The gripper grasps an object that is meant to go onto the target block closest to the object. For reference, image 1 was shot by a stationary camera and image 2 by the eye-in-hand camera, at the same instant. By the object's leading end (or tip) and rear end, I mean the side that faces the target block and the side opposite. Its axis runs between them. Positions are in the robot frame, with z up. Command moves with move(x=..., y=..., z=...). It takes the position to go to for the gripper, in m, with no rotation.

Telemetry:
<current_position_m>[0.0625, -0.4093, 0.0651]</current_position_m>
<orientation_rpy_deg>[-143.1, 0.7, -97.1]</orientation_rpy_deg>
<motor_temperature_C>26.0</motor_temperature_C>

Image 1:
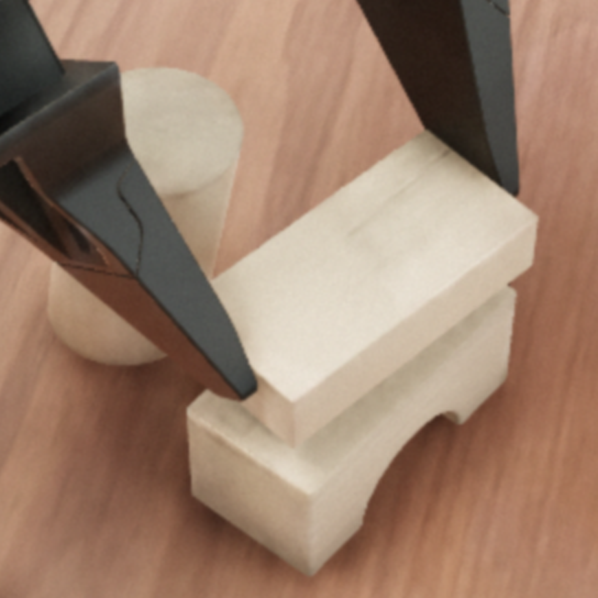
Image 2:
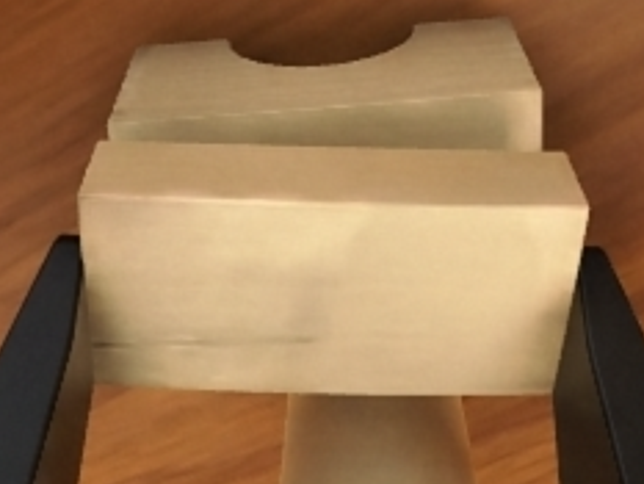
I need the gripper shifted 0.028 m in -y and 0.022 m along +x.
move(x=0.0845, y=-0.4373, z=0.0651)
